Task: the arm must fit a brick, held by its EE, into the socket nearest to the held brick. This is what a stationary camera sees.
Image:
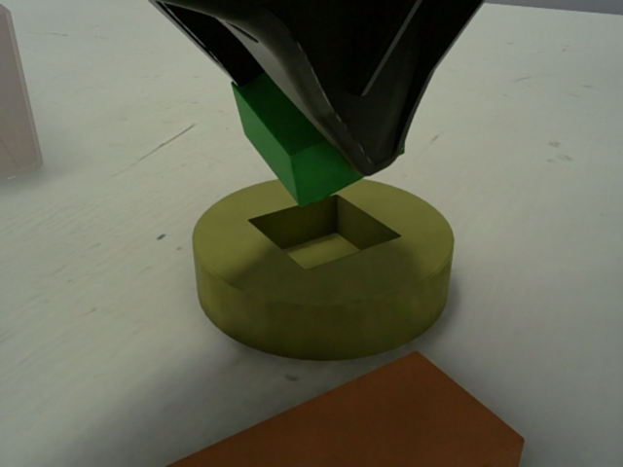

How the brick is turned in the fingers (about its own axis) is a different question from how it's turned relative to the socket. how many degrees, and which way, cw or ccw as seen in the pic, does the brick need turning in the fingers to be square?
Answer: 13° ccw
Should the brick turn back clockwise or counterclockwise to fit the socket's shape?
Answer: counterclockwise
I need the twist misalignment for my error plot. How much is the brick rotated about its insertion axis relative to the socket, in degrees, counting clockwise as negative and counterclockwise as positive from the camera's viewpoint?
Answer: -4°
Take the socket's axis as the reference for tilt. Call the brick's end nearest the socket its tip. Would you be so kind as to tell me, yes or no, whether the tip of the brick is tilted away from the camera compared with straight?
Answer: Yes
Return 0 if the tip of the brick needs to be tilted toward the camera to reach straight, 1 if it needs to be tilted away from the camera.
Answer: 0
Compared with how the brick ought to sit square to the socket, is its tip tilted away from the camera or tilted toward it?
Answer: Away from the camera
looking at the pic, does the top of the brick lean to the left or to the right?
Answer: left
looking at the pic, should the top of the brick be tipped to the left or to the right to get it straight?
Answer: right
